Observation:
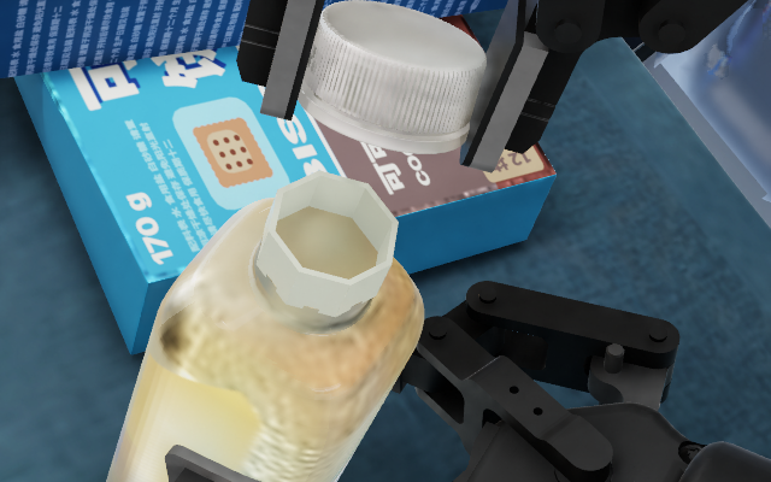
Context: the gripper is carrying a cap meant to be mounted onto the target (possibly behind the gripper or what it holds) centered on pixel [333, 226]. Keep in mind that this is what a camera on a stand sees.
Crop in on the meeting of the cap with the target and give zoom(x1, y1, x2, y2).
zoom(200, 0, 650, 450)
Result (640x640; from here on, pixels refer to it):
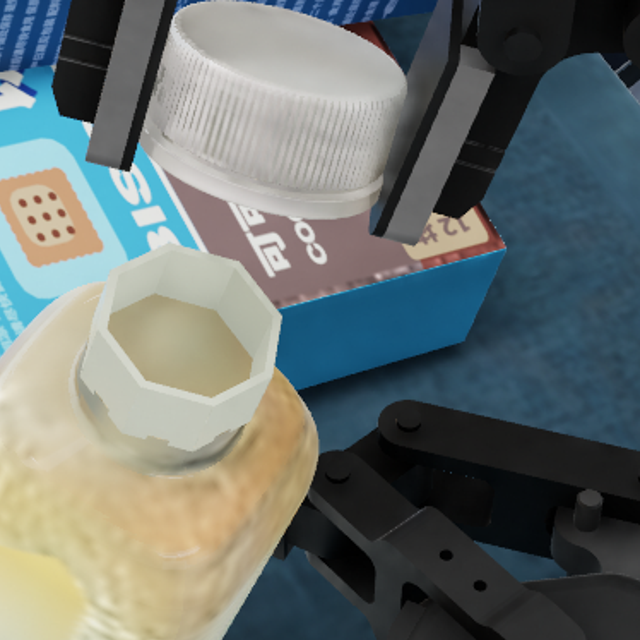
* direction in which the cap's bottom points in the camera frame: [-0.26, 0.86, 0.44]
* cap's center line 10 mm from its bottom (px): [276, 98]
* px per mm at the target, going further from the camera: 5.0
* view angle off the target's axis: 36°
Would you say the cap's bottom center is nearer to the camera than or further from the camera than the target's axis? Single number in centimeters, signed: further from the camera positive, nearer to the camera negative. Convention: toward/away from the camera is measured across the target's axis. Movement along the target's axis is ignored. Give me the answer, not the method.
+0.02
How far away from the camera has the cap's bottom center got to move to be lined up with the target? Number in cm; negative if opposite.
-0.02
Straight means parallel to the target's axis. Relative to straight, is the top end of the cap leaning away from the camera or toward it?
It leans 28 degrees away from the camera.
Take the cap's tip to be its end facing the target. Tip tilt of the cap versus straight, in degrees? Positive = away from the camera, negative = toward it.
-28°
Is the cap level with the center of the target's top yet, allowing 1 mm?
no
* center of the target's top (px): [190, 322]
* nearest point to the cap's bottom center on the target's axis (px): [259, 162]
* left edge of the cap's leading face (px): [137, 123]
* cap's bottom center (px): [258, 160]
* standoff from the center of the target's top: 4.32 cm
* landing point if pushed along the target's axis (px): [189, 321]
